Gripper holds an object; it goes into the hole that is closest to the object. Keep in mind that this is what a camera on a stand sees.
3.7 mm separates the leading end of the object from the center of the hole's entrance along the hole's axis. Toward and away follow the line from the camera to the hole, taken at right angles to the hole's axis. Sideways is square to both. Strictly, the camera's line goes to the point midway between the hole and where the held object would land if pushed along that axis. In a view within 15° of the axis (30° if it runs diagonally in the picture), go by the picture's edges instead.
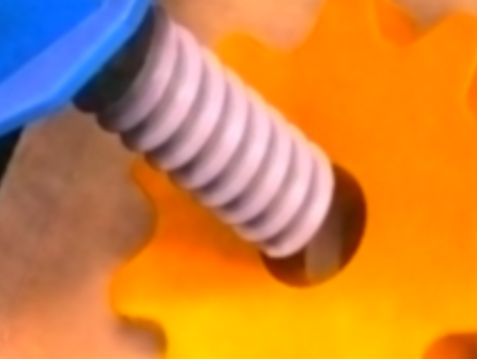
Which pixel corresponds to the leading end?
(295, 211)
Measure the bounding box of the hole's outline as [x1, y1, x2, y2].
[257, 163, 365, 286]
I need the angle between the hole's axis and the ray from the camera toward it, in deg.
38
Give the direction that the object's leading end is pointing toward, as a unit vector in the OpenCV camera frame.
[0.59, 0.39, 0.71]
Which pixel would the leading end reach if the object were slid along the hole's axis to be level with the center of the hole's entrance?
(315, 221)
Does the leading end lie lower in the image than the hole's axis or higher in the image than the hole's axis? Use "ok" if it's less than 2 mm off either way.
ok
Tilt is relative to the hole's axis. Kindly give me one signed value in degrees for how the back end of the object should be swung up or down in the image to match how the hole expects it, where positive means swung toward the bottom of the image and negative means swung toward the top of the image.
+9°
